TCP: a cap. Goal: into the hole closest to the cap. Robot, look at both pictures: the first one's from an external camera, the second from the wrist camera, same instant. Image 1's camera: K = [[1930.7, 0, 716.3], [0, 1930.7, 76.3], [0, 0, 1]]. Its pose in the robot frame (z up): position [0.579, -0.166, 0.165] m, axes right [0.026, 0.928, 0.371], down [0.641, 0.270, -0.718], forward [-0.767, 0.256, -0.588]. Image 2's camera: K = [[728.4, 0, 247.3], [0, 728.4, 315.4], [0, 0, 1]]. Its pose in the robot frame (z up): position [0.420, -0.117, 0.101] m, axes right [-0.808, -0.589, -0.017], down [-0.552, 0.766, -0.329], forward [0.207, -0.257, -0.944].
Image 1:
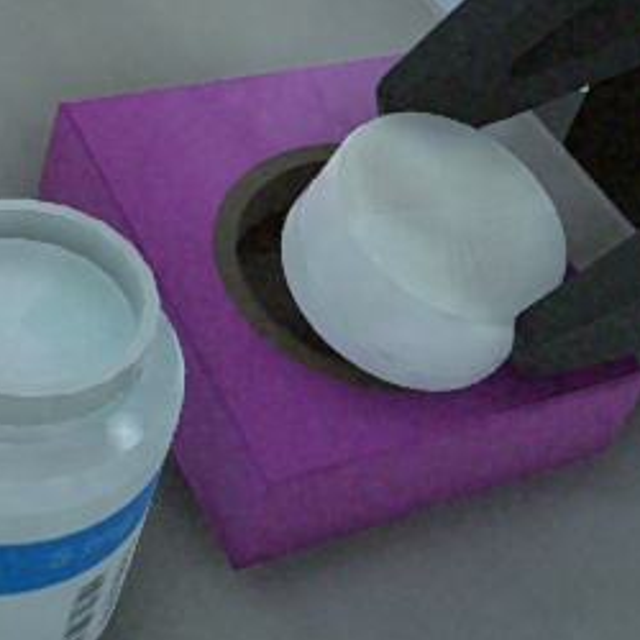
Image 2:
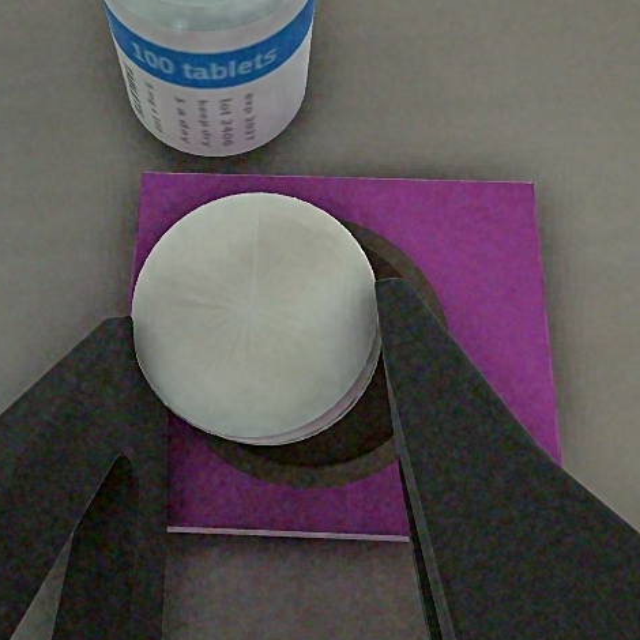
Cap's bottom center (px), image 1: (402, 278)
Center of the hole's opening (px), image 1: (378, 260)
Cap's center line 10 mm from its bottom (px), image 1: (447, 223)
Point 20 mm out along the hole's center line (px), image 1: (430, 130)
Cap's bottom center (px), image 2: (266, 330)
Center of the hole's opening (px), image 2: (306, 342)
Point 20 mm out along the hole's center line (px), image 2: (319, 283)
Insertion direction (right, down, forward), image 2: [0.02, 0.33, 0.94]
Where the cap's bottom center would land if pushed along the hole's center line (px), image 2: (266, 337)
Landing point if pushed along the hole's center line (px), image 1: (395, 296)
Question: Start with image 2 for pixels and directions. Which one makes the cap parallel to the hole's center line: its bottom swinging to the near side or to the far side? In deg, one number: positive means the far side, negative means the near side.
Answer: -9
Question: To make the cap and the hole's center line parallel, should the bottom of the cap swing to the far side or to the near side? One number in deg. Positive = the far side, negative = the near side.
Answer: -9
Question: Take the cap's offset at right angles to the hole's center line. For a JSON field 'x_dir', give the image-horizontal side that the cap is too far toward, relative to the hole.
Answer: left
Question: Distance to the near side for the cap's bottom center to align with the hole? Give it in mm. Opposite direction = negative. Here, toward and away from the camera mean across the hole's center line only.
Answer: 0.1
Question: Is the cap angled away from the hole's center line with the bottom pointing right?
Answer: Yes
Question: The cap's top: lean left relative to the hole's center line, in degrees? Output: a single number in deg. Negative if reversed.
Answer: 8
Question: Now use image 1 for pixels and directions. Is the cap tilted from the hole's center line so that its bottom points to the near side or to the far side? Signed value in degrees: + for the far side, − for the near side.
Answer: 0
